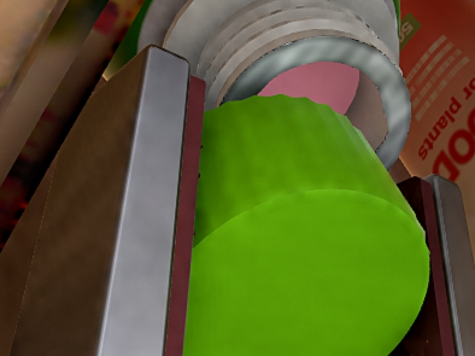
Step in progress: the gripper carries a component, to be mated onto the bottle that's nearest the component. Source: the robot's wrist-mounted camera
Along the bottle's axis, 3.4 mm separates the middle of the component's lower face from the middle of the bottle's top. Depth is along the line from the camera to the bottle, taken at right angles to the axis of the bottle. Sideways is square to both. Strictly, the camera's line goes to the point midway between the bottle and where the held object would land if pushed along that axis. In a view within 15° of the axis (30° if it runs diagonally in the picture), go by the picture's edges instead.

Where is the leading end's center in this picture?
[253, 208]
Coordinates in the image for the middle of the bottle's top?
[314, 130]
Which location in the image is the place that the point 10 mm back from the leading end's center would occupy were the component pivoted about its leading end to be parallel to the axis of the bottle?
[273, 265]
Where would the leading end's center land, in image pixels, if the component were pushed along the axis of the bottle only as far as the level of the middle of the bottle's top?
[247, 191]
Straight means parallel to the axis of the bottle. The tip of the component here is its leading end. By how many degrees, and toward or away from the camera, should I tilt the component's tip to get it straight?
3 degrees, away from the camera.
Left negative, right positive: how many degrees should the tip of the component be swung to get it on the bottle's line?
2°
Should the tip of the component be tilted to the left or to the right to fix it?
The tip should be tilted to the right.
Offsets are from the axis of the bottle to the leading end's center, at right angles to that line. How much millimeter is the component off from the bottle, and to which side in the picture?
10.5 mm to the left
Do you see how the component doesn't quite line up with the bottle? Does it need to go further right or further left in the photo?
It needs to go further right.
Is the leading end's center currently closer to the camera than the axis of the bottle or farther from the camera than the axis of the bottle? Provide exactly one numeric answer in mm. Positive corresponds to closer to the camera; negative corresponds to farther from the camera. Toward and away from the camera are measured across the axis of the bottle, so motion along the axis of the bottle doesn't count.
-4.1
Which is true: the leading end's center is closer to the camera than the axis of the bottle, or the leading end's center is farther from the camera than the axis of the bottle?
Farther
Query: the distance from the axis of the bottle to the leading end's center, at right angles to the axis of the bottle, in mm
11.3
